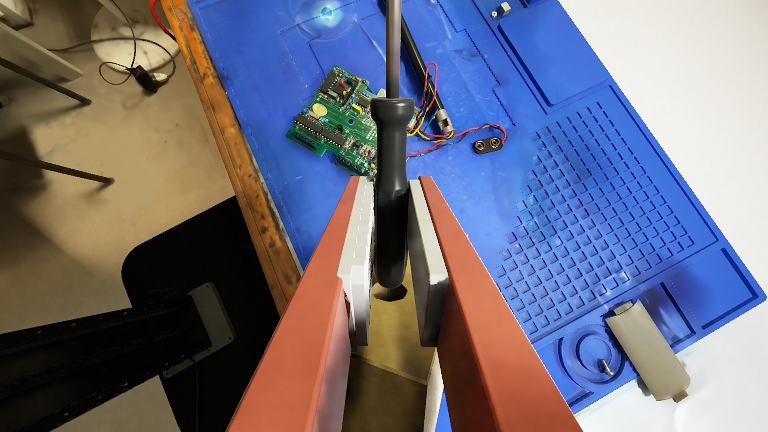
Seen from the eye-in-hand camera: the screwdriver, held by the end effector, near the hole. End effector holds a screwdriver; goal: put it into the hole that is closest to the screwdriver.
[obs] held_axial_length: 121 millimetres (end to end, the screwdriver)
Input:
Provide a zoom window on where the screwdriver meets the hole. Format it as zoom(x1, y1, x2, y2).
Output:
zoom(300, 150, 490, 340)
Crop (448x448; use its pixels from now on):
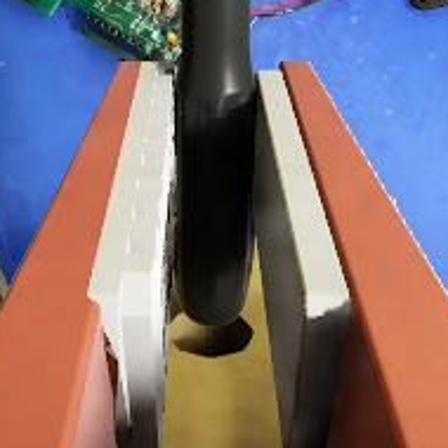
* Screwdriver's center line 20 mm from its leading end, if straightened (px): (216, 183)

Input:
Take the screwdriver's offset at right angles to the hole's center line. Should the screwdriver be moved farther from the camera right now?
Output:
No

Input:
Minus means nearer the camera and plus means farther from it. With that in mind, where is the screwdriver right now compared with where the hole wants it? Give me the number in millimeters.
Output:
+2.6 mm
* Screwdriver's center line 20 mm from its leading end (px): (213, 198)
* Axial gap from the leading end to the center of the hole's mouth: 2.1 mm
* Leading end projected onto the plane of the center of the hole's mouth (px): (211, 321)
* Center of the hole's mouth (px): (209, 331)

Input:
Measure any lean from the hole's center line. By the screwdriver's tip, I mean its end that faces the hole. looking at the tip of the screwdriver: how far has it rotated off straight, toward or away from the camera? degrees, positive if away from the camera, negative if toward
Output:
+14°
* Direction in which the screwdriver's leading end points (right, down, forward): [0.00, 0.87, 0.49]
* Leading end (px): (211, 309)
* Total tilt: 14 degrees
